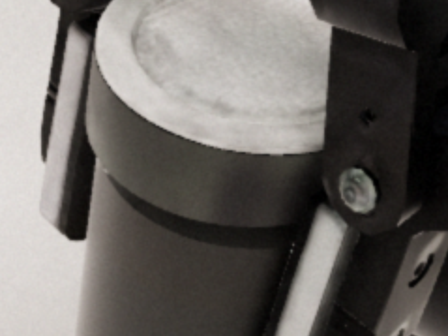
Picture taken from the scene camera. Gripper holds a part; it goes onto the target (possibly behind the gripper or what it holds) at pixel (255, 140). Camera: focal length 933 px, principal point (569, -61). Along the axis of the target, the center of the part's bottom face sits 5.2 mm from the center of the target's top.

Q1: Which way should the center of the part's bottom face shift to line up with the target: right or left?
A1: right

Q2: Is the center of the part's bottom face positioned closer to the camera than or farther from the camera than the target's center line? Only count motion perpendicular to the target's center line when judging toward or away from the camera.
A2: closer

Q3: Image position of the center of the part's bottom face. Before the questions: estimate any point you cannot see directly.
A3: (249, 116)

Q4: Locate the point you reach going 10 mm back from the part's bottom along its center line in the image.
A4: (261, 60)

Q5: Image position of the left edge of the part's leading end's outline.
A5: (91, 92)

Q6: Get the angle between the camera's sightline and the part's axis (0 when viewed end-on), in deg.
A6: 49°

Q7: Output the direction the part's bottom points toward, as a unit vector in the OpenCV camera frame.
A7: [-0.32, 0.84, 0.43]

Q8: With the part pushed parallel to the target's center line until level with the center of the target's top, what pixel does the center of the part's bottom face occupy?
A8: (242, 144)

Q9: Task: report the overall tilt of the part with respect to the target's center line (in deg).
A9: 0°
